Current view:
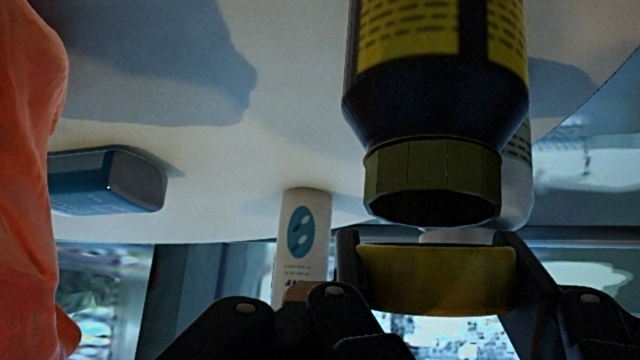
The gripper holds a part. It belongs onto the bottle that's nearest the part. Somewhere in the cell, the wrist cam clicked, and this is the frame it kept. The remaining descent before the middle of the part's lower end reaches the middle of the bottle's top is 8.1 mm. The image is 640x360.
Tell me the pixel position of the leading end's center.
(432, 243)

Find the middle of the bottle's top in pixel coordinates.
(431, 210)

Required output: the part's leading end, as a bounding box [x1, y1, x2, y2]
[354, 240, 515, 247]

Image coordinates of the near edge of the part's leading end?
(433, 246)

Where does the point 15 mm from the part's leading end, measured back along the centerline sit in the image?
(432, 301)

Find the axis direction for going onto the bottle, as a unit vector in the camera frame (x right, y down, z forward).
[0.08, -0.94, 0.34]

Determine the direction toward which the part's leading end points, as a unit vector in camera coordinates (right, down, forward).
[0.02, -1.00, 0.08]

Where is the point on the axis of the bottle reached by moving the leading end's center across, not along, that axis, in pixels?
(431, 240)

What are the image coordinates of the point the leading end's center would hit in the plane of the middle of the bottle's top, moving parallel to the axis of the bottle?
(433, 214)

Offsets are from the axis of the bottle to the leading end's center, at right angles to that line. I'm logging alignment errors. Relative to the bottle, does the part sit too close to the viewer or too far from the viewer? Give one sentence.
It sits too far from the viewer.

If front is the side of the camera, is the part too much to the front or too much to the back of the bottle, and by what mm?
Too much to the back, 3.5 mm.

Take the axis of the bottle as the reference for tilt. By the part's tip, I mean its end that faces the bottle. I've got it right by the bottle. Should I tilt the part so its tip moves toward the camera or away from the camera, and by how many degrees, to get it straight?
Tip away from the camera, 16°

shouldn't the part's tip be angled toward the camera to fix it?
no
